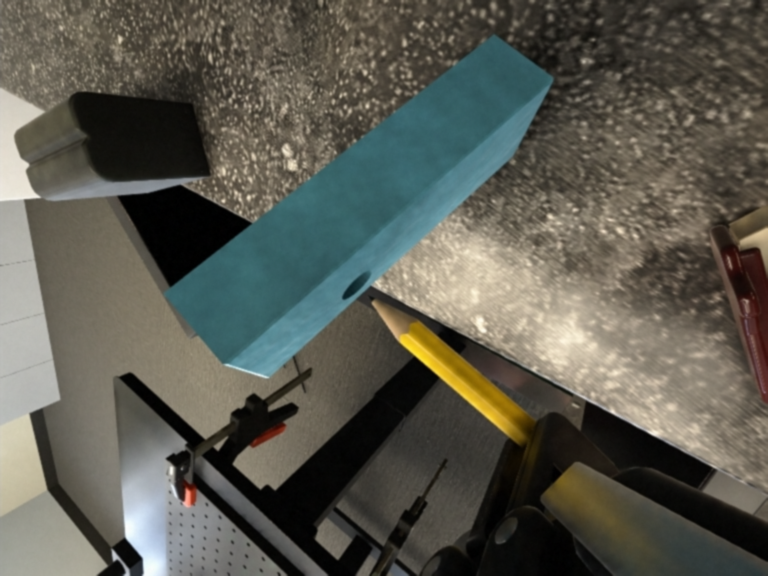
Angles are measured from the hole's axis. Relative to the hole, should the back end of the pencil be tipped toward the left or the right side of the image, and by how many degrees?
Toward the left side, 4 degrees
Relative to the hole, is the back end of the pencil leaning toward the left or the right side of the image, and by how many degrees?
Toward the right side, 4 degrees
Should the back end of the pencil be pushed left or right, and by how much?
Left, 4°
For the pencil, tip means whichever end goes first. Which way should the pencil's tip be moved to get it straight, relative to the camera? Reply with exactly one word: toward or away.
away
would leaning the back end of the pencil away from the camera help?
no
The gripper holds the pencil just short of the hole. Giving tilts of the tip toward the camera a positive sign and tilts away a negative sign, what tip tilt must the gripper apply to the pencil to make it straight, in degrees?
-7°
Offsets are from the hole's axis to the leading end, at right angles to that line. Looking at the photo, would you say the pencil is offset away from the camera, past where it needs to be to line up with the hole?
No
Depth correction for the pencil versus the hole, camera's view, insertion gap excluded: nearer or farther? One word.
farther
